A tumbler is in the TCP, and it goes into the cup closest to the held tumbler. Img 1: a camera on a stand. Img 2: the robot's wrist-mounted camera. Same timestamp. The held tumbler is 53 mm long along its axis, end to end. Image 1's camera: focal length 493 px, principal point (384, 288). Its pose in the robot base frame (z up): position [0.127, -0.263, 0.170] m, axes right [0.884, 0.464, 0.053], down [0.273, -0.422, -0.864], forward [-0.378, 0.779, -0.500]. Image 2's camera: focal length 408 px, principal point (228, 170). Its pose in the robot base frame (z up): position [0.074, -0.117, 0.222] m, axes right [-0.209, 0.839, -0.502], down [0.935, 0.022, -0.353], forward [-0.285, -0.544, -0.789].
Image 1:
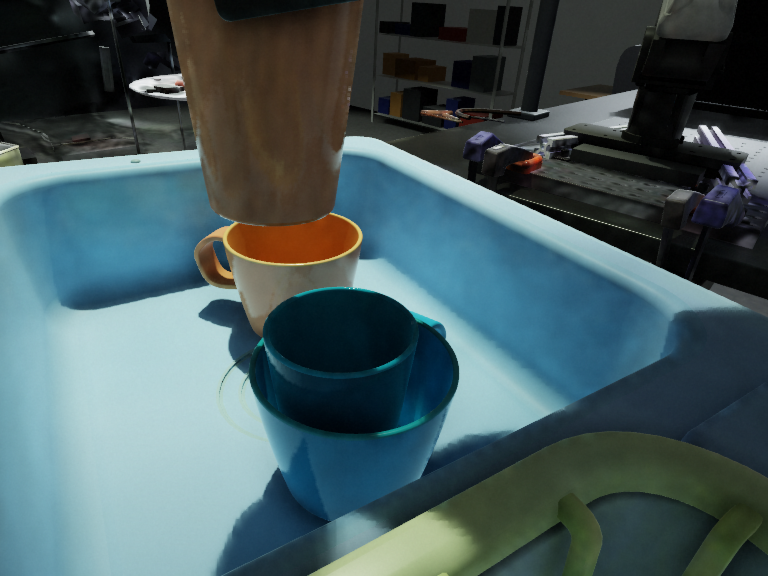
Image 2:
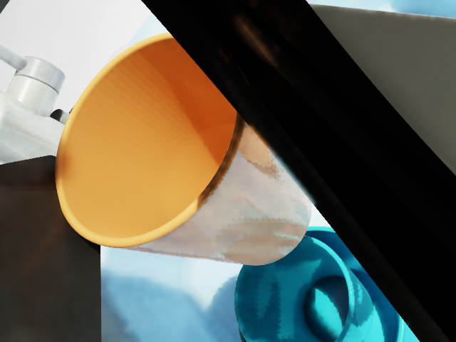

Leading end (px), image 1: (273, 206)
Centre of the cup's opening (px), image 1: (341, 325)
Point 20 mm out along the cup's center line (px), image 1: (342, 257)
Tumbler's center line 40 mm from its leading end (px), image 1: (268, 25)
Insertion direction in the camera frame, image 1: [-0.05, 0.86, 0.50]
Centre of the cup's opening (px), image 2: (288, 296)
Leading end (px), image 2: (260, 211)
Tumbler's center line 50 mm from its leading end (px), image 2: (147, 135)
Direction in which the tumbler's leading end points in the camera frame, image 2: [0.47, 0.35, 0.81]
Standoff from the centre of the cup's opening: 0.0289 m
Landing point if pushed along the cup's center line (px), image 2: (298, 234)
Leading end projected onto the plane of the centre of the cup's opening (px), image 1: (279, 303)

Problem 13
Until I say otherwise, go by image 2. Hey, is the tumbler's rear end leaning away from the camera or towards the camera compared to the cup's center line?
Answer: Towards

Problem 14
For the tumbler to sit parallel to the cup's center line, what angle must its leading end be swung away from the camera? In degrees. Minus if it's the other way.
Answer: -2

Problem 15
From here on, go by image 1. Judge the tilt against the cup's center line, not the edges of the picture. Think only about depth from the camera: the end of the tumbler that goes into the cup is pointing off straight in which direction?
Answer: Toward the camera

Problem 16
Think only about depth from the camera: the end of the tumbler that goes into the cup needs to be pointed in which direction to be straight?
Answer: Away from the camera
